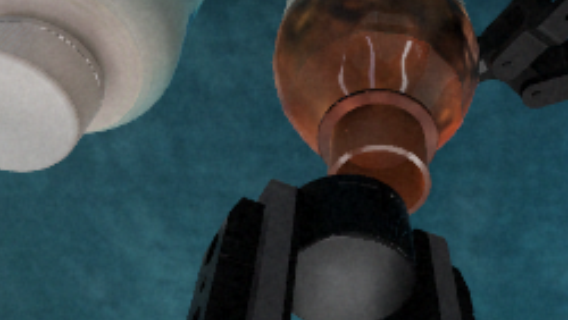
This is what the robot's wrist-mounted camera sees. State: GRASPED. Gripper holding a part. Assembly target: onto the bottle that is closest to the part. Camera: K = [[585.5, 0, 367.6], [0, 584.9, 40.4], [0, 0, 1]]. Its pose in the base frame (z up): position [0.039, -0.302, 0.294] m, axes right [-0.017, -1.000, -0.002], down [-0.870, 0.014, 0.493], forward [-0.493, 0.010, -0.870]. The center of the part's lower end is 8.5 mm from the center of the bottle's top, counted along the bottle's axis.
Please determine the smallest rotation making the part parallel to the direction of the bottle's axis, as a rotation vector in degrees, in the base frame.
[-4, 0, 0]
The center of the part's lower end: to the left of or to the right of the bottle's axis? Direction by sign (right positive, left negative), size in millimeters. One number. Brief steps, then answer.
Leading end at [344, 222], bottle at [378, 185]
Gap along the axis ≈ 8.5 mm
Pushed straight on, it lands at [345, 196]
Its miss has a component of 33.0 px left
Scale that way ≈ 4.13 px/mm
Offset = 33.0 / 4.13 = 8.0 mm
Final answer: -8.0
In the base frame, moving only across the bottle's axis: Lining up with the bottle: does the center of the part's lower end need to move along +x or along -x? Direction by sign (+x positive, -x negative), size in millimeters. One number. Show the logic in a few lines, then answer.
Move right ≈ 8.0 mm, along [-0.03, -1.00, 0.00]
Move to the far side ≈ -3.5 mm, along [-1.00, 0.03, 0.00]
x: 8.0 × -0.03 + -3.5 × -1.0 = 3.3 mm
Final answer: 3.3
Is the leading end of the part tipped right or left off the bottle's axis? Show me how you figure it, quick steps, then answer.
Leading end at [344, 222]
10 mm back along its center line: [345, 257]
If it were straight, that would be at [342, 257]
The difference has a component of 2.9 px right
At about 4.63 px/mm, that's 2.9 / 4.63 = 0.6 mm
Its rear end leans asin(0.6 / 10) = 3° that way, so its leading end points left
Final answer: Left
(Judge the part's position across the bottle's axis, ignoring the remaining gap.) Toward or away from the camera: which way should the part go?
Toward the camera
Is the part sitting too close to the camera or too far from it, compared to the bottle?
Too far
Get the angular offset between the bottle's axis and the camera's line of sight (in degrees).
43 degrees
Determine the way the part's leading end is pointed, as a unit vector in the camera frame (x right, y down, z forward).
[-0.06, -0.48, 0.87]
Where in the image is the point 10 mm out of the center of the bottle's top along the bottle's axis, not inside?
[379, 216]
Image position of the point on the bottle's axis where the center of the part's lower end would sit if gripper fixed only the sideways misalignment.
[379, 211]
